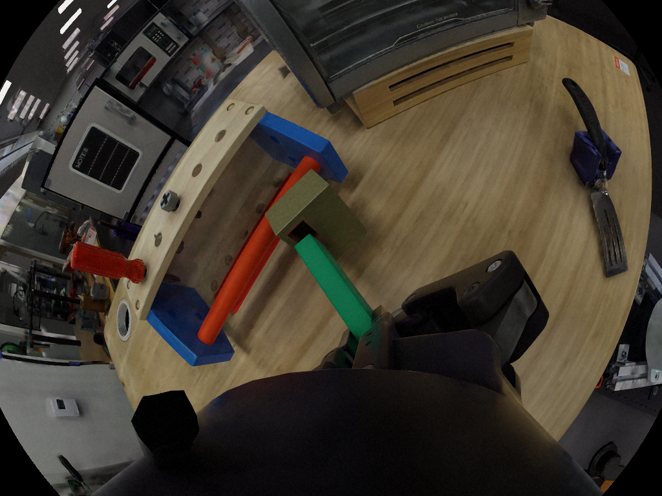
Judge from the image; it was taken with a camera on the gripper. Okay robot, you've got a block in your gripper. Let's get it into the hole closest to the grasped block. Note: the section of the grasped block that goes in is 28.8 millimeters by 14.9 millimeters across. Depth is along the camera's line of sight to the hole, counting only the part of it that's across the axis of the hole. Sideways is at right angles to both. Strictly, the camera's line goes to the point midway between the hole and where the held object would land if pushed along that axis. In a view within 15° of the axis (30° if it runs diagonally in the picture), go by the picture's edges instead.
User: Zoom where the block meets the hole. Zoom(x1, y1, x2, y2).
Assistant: zoom(270, 190, 420, 340)
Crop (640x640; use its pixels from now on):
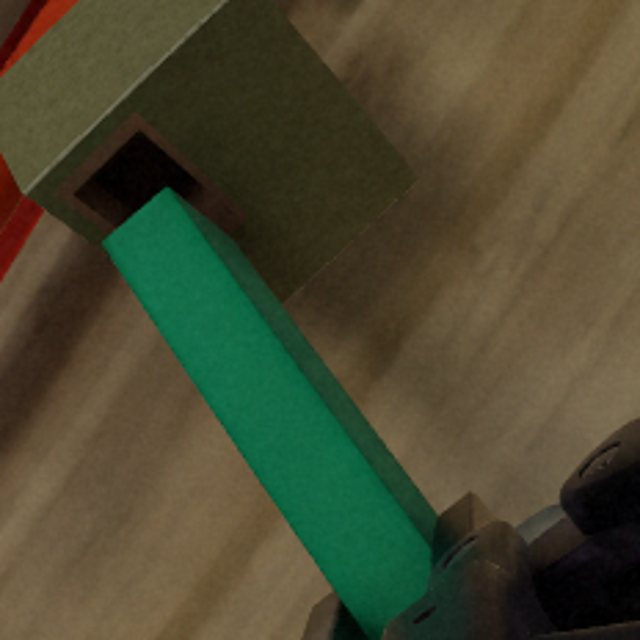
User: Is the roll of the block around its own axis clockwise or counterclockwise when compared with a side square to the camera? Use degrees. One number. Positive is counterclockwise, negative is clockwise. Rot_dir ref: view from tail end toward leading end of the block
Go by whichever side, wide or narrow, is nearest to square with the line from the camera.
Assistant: 10
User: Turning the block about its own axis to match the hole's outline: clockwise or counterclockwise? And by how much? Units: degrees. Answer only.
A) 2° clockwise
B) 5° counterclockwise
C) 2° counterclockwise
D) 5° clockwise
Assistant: C
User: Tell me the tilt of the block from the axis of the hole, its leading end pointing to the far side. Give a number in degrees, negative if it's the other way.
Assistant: -15
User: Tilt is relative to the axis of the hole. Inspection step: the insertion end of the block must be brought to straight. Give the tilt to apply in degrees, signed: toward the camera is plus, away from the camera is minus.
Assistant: -15°
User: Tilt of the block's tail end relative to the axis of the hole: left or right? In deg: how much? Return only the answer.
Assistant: Right, 1°
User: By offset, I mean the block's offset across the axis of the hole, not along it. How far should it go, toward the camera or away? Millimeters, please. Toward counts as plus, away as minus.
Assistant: +5 mm
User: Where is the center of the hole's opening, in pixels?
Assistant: (157, 204)
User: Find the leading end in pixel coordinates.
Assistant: (170, 240)
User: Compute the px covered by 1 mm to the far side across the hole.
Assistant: 4.2
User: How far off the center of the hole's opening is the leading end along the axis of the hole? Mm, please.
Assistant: 4 mm
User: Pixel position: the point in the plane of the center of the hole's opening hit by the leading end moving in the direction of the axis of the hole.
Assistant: (160, 226)
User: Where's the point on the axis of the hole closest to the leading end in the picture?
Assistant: (166, 218)
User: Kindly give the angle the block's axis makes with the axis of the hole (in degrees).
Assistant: 15°
